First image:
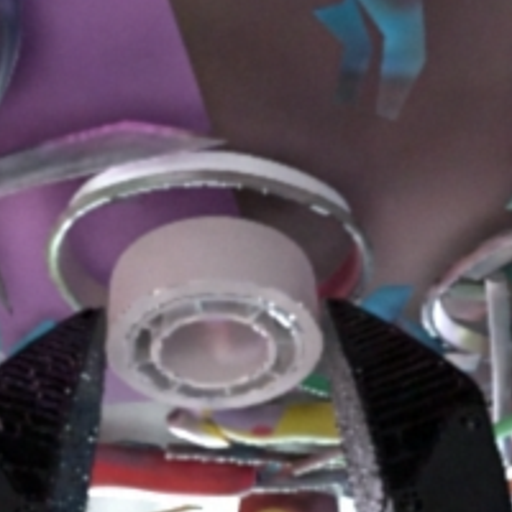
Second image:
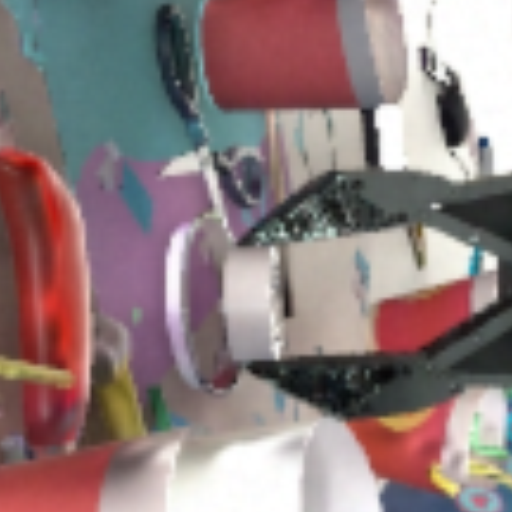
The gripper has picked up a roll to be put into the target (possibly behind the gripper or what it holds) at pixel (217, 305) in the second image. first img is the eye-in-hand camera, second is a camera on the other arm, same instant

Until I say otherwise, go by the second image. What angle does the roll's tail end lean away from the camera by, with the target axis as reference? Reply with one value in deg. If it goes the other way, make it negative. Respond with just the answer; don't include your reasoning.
11
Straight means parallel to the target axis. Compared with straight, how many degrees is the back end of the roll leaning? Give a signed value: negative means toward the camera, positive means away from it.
+11°
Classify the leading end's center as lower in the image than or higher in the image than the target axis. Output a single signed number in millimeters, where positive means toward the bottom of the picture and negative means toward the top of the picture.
1
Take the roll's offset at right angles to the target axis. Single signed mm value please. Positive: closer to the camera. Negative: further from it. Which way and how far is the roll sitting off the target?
-4
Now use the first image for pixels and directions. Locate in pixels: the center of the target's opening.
(209, 278)
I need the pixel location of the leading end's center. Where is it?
(212, 289)
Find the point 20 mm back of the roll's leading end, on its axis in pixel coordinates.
(214, 351)
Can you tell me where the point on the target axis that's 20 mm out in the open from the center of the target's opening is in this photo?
(206, 346)
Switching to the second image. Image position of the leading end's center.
(231, 305)
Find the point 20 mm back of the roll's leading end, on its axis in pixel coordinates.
(274, 302)
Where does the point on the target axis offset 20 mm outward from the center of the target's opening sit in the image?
(258, 301)
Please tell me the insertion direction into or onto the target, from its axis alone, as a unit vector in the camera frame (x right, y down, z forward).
[-0.90, 0.02, 0.43]
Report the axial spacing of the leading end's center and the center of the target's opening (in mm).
6 mm
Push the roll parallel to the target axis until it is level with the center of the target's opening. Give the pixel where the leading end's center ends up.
(220, 306)
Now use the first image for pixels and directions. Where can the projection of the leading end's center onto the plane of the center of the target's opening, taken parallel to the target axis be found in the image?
(213, 270)
